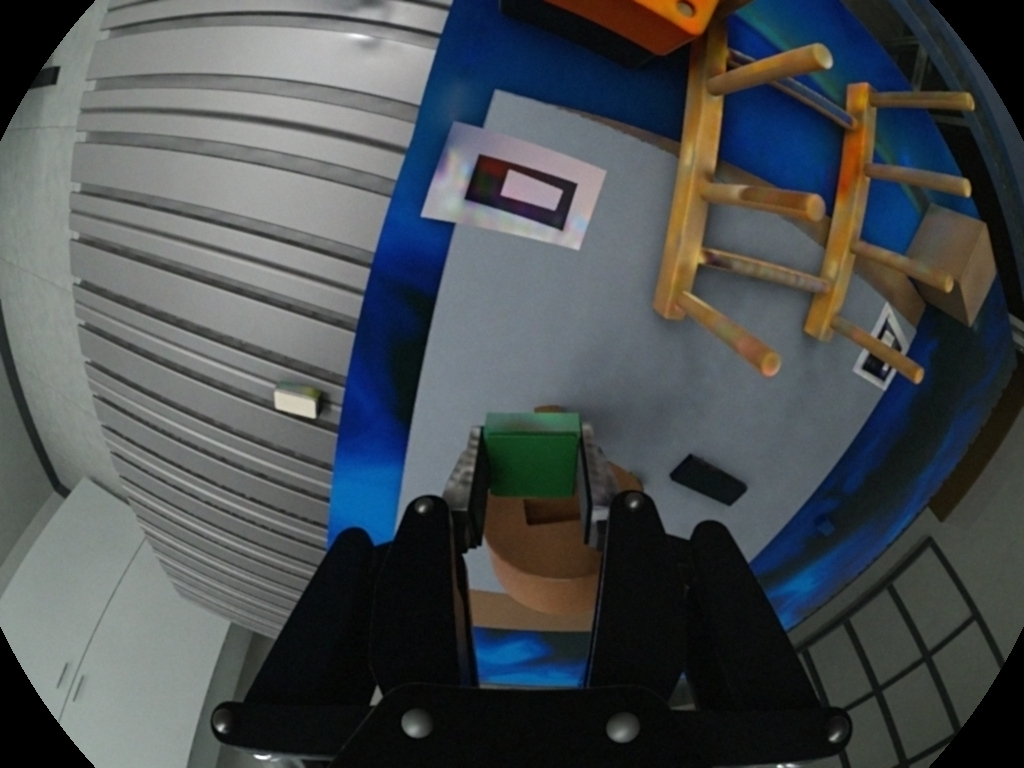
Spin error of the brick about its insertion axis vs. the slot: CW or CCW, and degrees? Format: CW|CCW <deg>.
CW 6
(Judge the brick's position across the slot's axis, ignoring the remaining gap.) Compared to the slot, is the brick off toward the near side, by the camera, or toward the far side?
Toward the near side, 9.0 mm.
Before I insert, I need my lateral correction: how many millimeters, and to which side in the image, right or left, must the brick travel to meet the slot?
12.7 mm, right
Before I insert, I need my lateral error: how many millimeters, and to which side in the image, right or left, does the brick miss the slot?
12.7 mm, left
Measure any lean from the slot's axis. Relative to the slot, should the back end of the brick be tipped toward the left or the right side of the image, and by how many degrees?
Toward the left side, 4 degrees
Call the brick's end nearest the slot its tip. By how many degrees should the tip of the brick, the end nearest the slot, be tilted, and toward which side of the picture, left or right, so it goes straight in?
4° to the right
